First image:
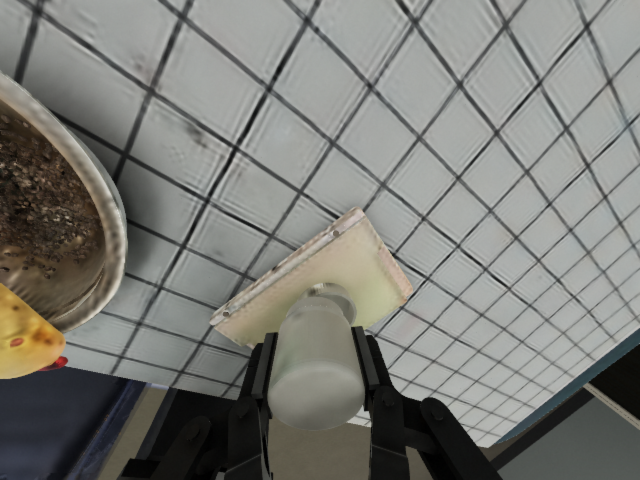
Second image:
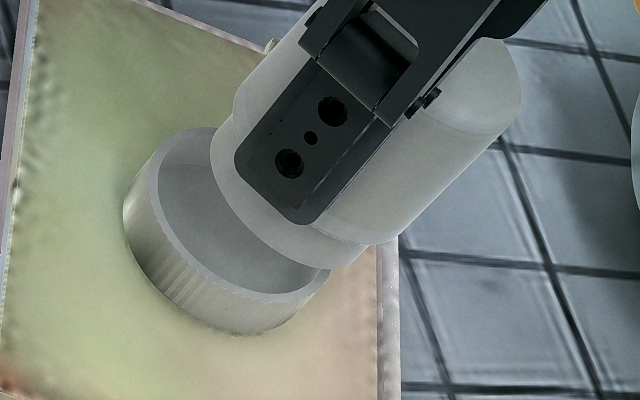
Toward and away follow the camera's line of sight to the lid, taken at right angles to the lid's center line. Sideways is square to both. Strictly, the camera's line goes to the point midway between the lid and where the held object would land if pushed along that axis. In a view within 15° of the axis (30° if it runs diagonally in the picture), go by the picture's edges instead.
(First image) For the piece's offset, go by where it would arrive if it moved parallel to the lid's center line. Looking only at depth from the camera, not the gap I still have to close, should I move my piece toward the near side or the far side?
Toward the far side.

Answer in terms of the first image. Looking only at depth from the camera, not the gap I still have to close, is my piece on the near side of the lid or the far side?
It's on the near side.

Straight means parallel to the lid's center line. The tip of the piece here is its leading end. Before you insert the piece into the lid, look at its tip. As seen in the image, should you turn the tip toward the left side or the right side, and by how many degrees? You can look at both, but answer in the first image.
The left side, 7 degrees

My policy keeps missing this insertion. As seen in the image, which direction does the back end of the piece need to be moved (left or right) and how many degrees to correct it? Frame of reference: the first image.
Right, 7 degrees

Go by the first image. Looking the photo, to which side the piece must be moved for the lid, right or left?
Right

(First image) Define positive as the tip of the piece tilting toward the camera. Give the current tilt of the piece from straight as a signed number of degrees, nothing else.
-3

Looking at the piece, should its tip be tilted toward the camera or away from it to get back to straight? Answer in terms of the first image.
toward

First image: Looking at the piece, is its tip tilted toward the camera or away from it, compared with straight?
away
